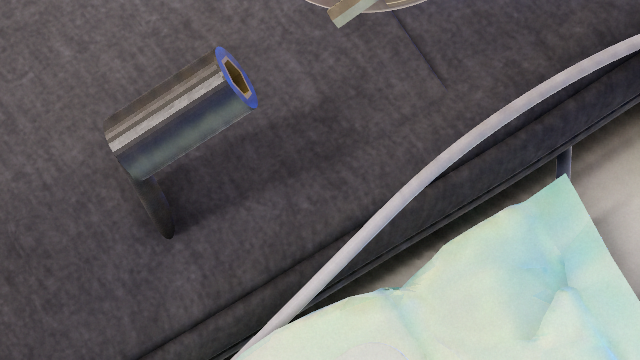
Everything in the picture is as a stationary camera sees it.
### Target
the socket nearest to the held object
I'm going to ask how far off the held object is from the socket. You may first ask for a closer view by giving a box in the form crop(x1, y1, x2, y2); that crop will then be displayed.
crop(190, 0, 390, 200)
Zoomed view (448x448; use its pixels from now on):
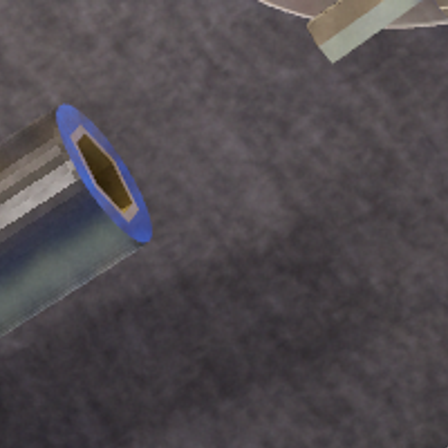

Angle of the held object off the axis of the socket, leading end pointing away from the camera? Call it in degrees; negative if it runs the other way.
-3.0

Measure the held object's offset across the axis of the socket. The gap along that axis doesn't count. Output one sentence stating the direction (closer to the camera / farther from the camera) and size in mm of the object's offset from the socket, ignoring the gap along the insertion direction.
The object is 3.1 mm farther from the camera.

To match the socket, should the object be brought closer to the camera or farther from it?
Closer

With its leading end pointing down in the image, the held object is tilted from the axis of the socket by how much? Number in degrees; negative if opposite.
2.5
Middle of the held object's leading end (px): x=320, y=43
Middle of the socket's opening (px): x=104, y=173
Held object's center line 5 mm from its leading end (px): x=359, y=15
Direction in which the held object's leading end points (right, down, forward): [-0.80, 0.55, 0.22]
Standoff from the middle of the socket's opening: 26.3 mm
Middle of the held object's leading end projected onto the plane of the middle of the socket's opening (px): x=115, y=174
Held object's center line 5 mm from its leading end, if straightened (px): x=359, y=17
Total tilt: 3.9°
